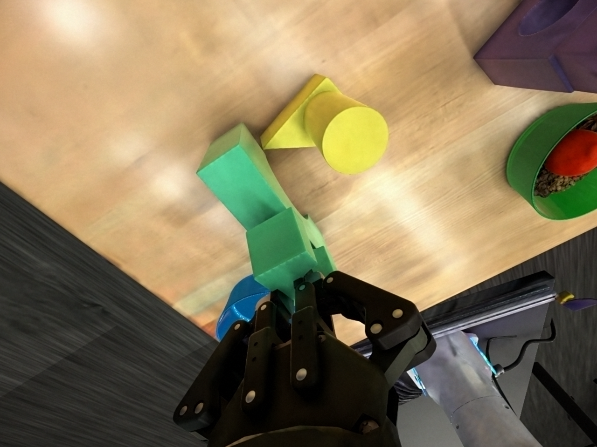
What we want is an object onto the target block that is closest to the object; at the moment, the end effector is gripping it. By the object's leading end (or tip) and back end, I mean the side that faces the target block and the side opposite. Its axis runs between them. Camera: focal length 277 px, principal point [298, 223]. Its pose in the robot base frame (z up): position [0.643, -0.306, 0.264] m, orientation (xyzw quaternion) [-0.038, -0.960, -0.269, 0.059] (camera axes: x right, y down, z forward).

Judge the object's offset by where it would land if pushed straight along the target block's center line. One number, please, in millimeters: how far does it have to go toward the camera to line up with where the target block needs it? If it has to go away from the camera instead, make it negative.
+2.5 mm
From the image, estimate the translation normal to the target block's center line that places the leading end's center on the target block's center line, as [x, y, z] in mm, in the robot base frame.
[9.7, -1.9, 0.0]
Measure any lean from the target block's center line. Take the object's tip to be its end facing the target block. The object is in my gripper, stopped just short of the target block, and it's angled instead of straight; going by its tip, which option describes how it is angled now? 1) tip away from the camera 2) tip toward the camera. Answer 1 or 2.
2
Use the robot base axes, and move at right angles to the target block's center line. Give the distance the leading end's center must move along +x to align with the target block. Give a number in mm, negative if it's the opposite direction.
9.7
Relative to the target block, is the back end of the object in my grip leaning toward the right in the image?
Yes
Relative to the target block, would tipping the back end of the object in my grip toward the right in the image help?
No
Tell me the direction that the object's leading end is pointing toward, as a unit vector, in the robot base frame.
[0.11, -0.28, -0.95]
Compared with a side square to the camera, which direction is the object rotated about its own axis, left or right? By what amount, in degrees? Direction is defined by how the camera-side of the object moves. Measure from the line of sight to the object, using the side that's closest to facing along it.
left, 18°
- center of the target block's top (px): [278, 234]
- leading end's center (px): [292, 244]
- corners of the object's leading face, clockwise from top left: [243, 232], [290, 206], [331, 254], [293, 273]
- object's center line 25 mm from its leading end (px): [300, 271]
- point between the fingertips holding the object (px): [292, 270]
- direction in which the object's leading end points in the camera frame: [-0.25, -0.72, 0.65]
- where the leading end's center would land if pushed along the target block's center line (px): [290, 235]
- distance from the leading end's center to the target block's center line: 9.9 mm
